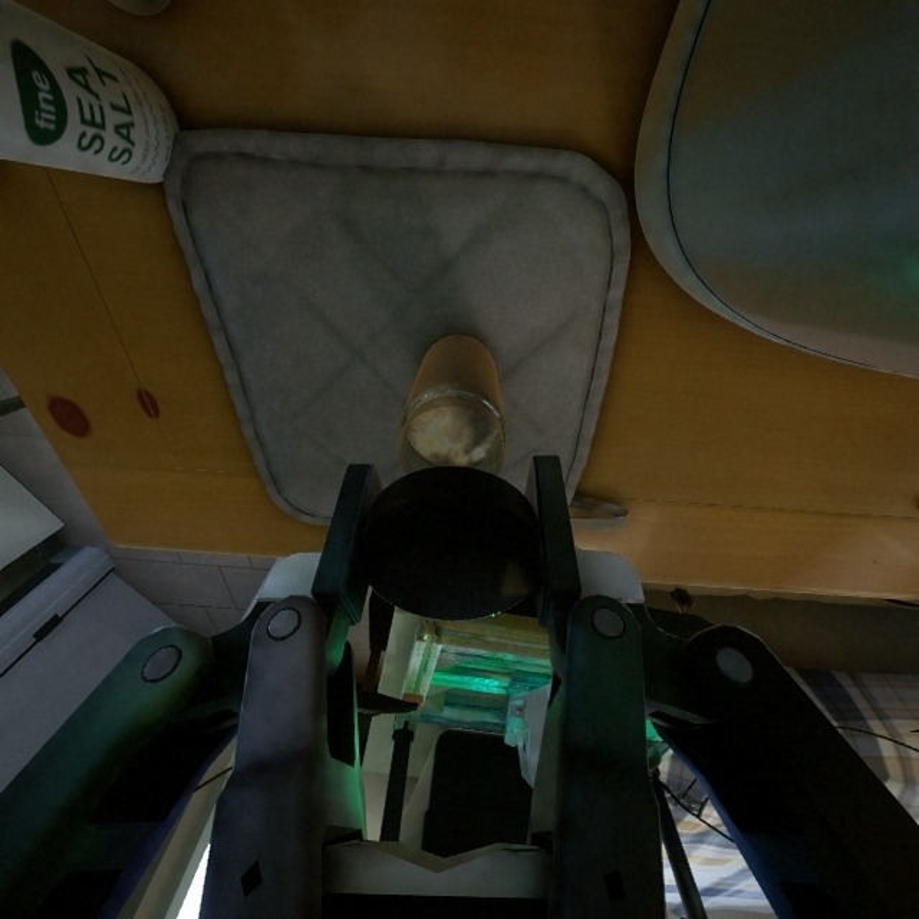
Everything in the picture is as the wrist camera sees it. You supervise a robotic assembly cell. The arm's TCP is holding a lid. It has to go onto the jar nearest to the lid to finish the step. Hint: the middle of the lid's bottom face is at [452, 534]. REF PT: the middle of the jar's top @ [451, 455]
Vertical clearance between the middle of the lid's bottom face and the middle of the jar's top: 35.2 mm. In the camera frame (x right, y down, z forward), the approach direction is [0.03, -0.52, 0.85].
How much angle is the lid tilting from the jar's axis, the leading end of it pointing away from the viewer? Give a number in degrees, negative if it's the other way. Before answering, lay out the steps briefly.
If it were straight, the lid would be seen about 43° from end-on
It's seen about 46° from end-on
Its tail end leans 46 - 43 = 3° away from the viewer, so its leading end points toward the viewer
=> -3
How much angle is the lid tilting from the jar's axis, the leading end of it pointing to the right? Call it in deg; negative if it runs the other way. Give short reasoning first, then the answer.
Leading end at [452, 534]
10 mm back along its center line: [451, 565]
If it were straight, that would be at [450, 564]
The difference has a component of 0.8 px to the right
At about 4.28 px/mm, that's 0.8 / 4.28 = 0.2 mm
Its tail end leans asin(0.2 / 10) = 1° that way, so its leading end points to the left
=> -1
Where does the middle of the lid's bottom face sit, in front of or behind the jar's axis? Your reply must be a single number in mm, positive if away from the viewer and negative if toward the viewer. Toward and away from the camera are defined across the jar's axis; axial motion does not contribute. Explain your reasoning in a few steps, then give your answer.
Leading end at [452, 534], jar at [451, 455]
Gap along the axis ≈ 35.2 mm
Pushed straight on, it lands at [457, 461]
Its miss has a component of 5.4 px away from the viewer
Scale that way ≈ 2.53 px/mm
Offset = 5.4 / 2.53 = 2.1 mm
=> +2.1
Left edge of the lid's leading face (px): [367, 528]
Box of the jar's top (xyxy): [398, 406, 504, 497]
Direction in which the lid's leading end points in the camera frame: [0.02, -0.56, 0.83]
